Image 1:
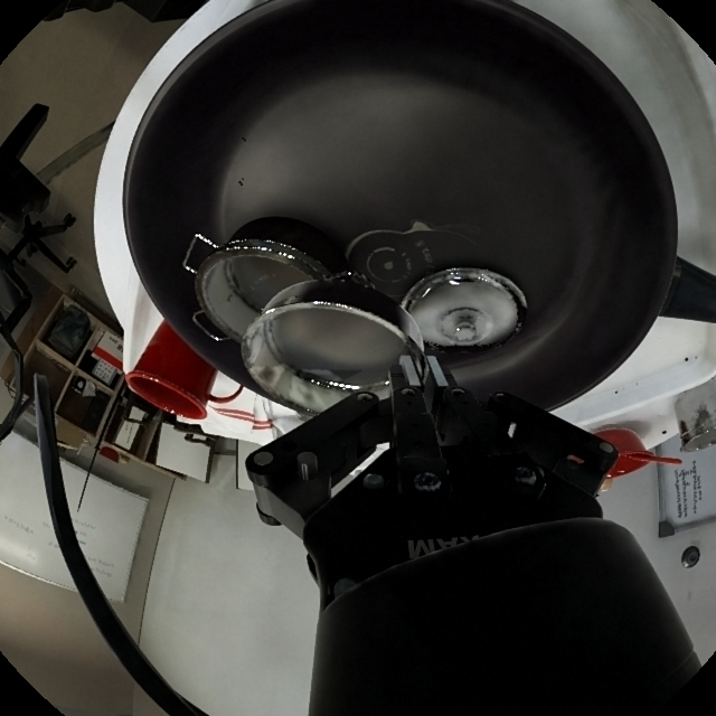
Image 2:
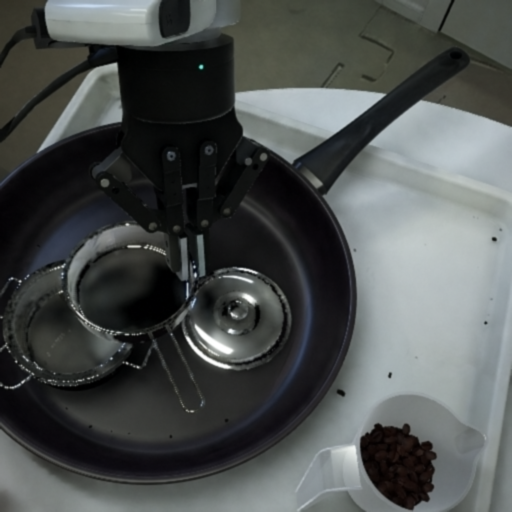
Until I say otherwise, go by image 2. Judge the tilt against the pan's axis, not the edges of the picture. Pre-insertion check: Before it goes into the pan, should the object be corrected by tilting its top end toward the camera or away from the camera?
Its top end should be tilted 6° toward the camera.

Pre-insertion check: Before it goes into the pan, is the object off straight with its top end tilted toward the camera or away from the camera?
Its top end is tilted 6° away from the camera.

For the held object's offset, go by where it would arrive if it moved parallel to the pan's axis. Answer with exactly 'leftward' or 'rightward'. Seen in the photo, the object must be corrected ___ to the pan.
rightward

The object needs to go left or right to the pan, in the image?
Right

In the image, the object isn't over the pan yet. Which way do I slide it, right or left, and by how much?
Right, 20.2 mm

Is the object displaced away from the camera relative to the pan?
No
